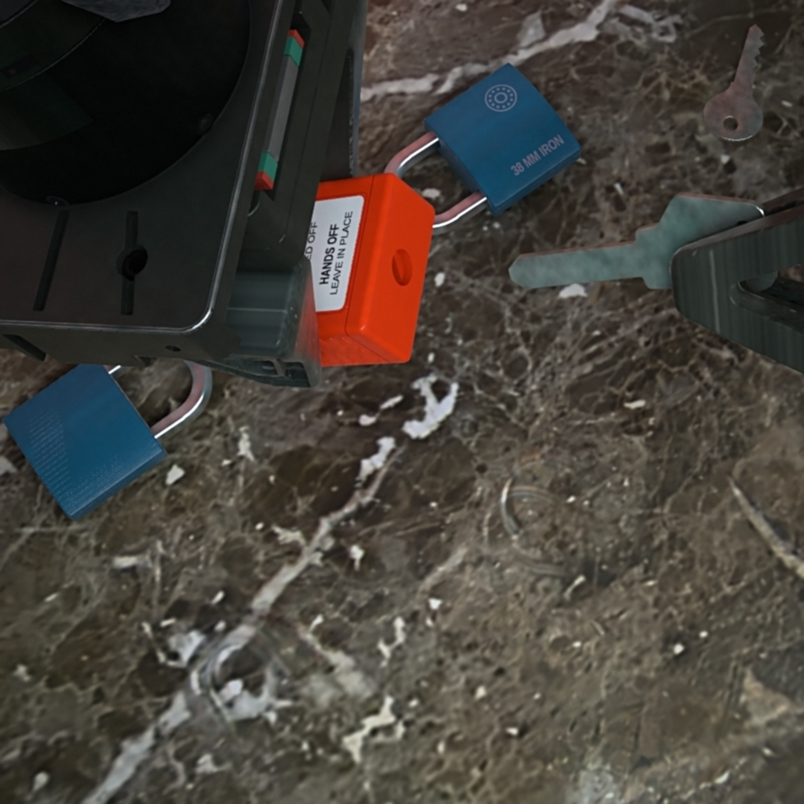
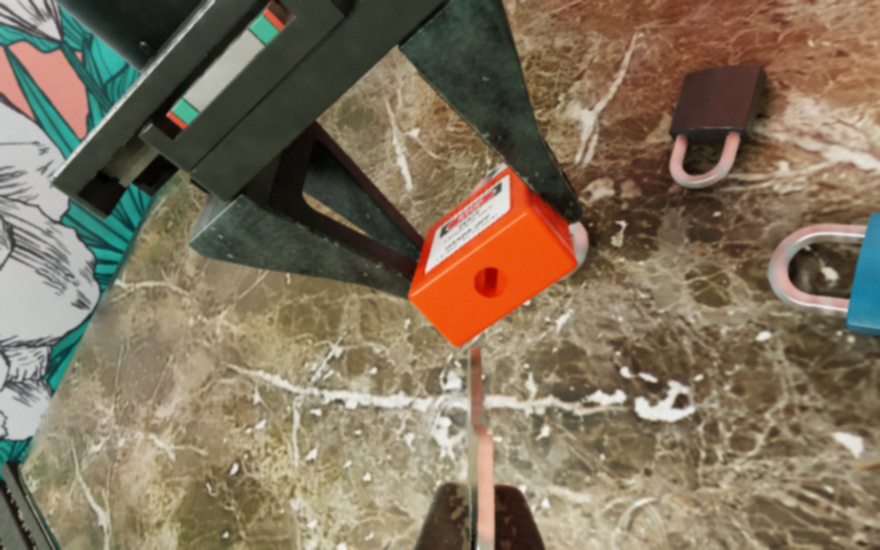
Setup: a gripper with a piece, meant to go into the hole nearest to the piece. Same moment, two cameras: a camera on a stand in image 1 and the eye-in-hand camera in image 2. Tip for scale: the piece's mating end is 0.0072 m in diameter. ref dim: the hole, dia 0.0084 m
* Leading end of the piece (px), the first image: [511, 273]
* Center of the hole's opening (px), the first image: [402, 267]
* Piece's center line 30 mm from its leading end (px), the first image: [645, 257]
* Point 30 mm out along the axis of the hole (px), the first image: [519, 256]
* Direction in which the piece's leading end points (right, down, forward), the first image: [-0.86, 0.06, 0.51]
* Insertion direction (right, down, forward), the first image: [-0.83, 0.03, 0.56]
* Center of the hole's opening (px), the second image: [490, 282]
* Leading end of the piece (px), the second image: [473, 354]
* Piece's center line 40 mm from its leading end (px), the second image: [477, 502]
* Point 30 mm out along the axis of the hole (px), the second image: [487, 348]
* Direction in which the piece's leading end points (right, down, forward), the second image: [0.03, -0.44, 0.90]
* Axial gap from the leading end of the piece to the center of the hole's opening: 28.6 mm
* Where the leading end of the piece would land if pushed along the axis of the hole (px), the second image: [478, 291]
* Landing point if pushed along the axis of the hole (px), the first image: [399, 283]
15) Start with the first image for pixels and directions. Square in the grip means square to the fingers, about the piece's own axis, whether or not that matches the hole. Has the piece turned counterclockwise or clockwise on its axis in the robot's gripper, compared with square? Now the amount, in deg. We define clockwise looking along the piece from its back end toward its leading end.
Clockwise, 3°
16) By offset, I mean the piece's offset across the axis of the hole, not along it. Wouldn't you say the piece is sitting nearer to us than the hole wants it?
Yes
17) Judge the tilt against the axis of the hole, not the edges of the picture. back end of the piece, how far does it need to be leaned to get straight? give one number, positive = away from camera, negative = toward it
-3°
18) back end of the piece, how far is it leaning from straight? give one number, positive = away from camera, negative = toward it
+3°
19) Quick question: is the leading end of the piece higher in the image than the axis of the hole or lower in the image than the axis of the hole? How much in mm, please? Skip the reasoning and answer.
Lower, 3.4 mm
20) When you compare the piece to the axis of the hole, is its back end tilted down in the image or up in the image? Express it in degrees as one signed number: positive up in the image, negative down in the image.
+1
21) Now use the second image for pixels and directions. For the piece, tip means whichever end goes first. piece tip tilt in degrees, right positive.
-3
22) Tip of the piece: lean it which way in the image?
Right
